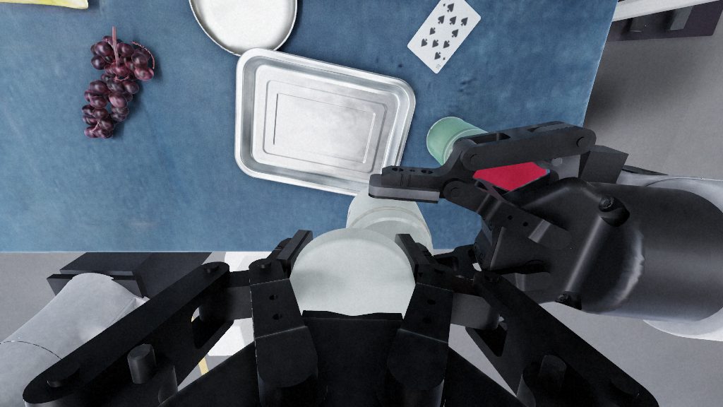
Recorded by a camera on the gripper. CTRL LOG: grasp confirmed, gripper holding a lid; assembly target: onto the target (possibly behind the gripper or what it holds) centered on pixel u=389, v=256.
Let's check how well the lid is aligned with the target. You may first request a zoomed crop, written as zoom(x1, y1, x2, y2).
zoom(240, 140, 490, 390)
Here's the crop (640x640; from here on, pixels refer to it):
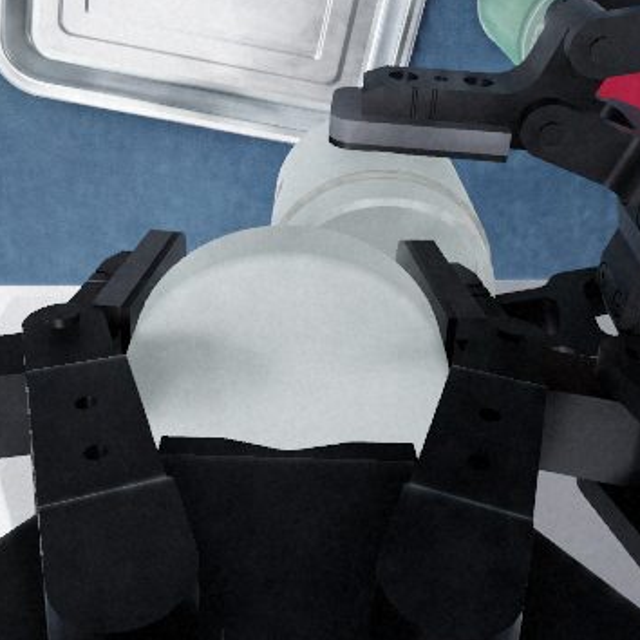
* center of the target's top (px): [381, 298]
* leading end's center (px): [288, 359]
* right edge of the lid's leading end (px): [440, 351]
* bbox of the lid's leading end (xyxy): [134, 224, 439, 474]
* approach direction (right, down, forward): [0.00, -0.41, 0.91]
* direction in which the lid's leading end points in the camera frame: [-0.01, -0.39, 0.92]
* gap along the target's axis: 0.0197 m
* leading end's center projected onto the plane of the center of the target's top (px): [290, 294]

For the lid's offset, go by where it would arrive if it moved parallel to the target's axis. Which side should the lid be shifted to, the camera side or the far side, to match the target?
The far side, 2.1 mm.

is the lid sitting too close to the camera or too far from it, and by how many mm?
too close to the camera, 2.1 mm

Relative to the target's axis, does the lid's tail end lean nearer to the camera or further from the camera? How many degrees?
nearer, 2 deg

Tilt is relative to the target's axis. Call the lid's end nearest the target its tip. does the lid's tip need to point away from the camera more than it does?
no
